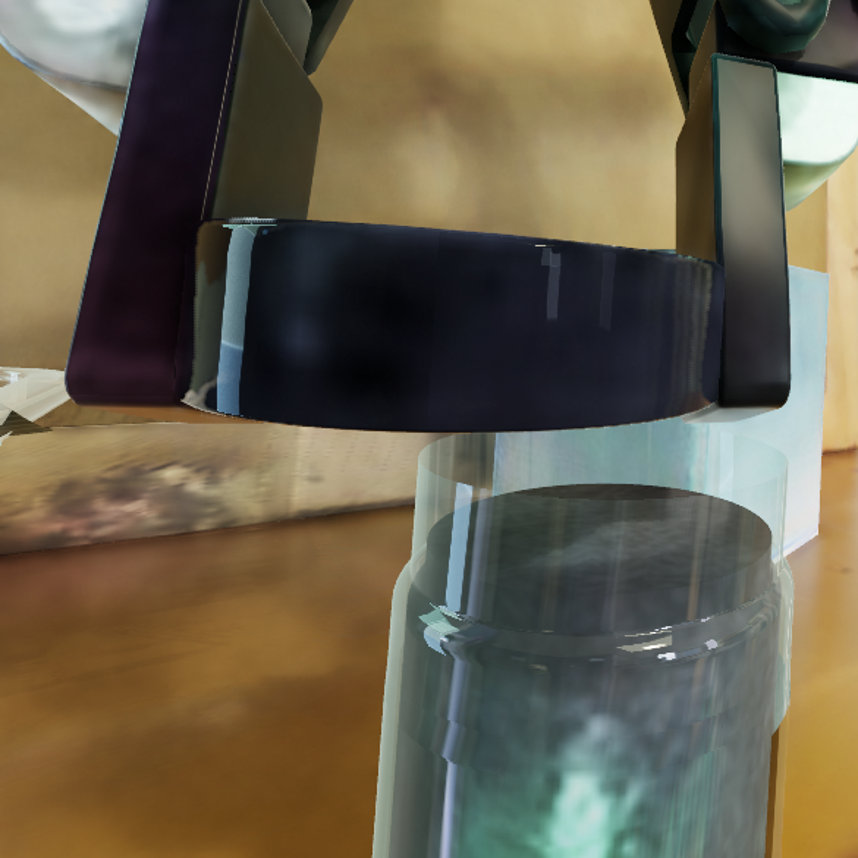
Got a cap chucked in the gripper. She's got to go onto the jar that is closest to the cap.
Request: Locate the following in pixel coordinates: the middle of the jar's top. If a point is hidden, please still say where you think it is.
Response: (608, 525)
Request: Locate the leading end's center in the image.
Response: (483, 386)
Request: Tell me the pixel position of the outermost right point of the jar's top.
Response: (766, 521)
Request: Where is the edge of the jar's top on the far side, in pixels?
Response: (599, 483)
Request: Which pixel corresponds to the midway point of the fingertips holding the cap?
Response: (483, 427)
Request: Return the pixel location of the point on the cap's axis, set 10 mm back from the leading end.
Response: (490, 281)
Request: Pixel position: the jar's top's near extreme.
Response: (623, 595)
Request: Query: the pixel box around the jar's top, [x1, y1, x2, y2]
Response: [426, 483, 770, 595]
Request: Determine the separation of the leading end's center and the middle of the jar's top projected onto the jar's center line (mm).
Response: 16.1
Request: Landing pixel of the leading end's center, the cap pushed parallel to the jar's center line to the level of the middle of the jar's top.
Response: (471, 558)
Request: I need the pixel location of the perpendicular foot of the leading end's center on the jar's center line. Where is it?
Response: (618, 380)
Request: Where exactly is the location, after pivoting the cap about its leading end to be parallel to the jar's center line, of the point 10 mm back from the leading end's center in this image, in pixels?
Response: (491, 281)
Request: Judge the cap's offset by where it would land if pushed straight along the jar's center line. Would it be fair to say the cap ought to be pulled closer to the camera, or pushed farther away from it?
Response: pushed
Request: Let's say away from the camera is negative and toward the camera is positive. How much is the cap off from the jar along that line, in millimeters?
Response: +8.4 mm
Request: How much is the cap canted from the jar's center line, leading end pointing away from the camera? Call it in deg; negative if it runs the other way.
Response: 1
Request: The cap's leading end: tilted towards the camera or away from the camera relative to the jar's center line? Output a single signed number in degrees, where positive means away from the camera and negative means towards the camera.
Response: 1
